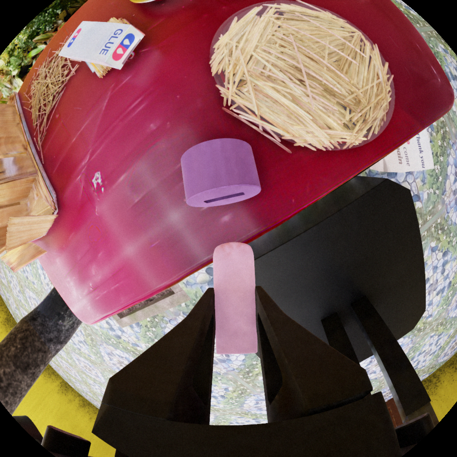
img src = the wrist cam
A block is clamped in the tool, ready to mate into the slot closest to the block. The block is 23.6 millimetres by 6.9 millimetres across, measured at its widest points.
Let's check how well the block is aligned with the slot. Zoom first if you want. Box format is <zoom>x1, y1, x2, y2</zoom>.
<zoom>90, 120, 350, 380</zoom>
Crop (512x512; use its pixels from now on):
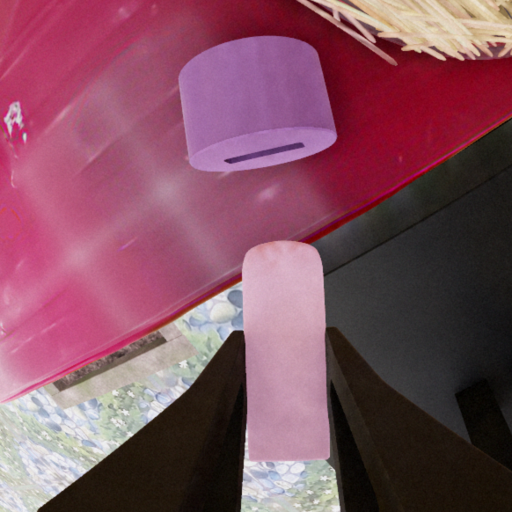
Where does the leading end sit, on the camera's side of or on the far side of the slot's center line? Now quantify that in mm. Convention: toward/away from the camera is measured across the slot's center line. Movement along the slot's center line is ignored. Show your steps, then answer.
Leading end at (281, 242), slot at (264, 153)
Gap along the axis ≈ 27.1 mm
Pushed straight in, it lands at (265, 155)
Its miss has a component of 2.0 px away from the camera
Scale that way ≈ 0.71 px/mm
Offset = 2.0 / 0.71 = 2.8 mm
=> far side, 2.8 mm
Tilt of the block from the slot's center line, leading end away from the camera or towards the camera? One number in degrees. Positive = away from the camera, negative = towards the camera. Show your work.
If it were straight, the block would be seen about 91° from end-on
It's seen about 78° from end-on
Its rear end leans 91 - 78 = 13° towards the camera, so its leading end points away from the camera
=> 13
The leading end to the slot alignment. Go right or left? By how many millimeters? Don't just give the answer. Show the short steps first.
Leading end at (281, 242), slot at (264, 153)
Gap along the axis ≈ 27.1 mm
Pushed straight in, it lands at (265, 155)
Its miss has a component of 0.9 px right
Scale that way ≈ 3.29 px/mm
Offset = 0.9 / 3.29 = 0.3 mm
=> left, 0.3 mm
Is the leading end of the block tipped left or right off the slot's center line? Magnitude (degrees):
right, 8°
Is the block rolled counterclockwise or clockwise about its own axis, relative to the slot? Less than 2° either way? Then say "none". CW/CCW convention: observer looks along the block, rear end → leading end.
clockwise
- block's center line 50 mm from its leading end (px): (287, 408)
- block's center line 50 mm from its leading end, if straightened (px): (309, 395)
